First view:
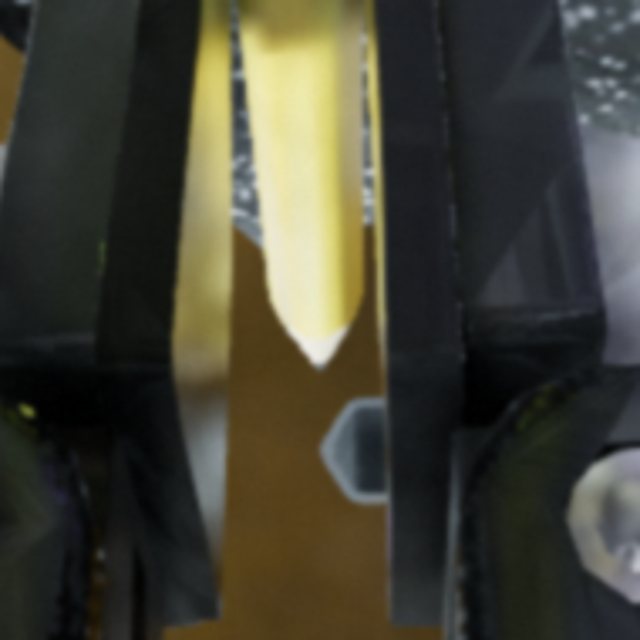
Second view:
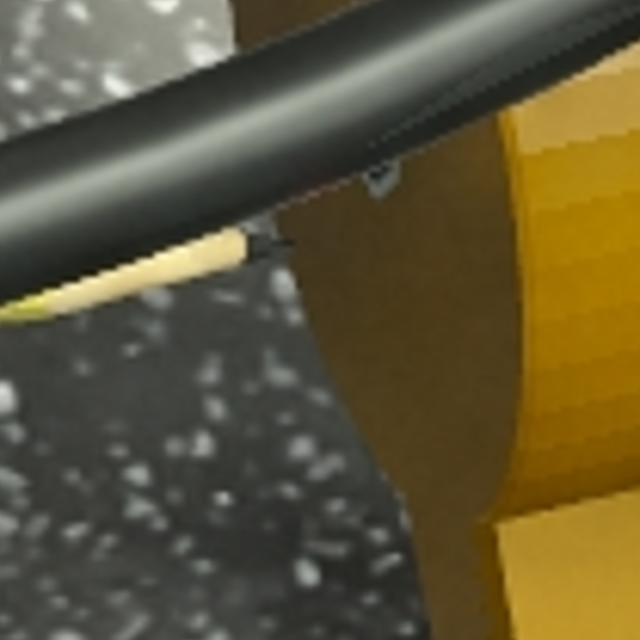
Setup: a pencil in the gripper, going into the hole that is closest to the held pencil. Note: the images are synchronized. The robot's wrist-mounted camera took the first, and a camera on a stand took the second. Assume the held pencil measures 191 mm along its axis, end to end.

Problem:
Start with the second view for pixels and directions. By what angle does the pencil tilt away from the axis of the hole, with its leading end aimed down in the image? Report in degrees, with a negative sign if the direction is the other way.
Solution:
+9

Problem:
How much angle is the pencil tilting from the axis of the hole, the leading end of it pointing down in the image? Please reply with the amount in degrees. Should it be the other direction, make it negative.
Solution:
+9

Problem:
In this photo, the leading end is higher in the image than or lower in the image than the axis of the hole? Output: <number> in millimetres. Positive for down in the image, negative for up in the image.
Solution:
+6.8

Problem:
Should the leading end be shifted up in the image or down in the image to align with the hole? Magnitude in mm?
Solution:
6.8 mm up

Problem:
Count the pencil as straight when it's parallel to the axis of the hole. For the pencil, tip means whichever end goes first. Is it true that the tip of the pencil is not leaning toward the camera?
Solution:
Yes

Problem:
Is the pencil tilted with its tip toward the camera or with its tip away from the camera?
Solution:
It's tilted 10° with its tip away from the camera.

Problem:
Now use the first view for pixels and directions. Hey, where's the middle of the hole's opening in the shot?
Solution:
(383, 448)

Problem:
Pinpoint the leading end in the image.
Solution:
(320, 368)

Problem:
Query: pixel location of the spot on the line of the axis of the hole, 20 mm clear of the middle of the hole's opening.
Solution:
(380, 308)

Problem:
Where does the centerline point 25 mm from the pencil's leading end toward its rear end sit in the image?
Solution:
(313, 244)

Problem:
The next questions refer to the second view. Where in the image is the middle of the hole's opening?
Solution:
(364, 107)

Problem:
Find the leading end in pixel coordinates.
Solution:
(293, 245)

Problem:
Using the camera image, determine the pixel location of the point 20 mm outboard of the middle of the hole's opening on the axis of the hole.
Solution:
(30, 179)

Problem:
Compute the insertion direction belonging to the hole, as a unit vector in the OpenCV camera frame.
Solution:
[0.92, -0.23, 0.33]

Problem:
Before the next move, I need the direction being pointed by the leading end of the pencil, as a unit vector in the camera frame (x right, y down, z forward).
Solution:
[0.87, -0.07, 0.49]

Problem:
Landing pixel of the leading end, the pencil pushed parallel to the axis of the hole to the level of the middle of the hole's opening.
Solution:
(391, 223)

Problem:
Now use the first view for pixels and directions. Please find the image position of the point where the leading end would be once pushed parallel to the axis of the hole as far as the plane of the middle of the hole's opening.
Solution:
(323, 407)

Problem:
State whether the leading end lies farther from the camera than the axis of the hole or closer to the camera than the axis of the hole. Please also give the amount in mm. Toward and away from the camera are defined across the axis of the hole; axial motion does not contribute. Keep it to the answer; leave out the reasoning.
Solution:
4.4 mm farther

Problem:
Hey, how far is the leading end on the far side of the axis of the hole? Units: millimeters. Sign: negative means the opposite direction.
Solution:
+4.4
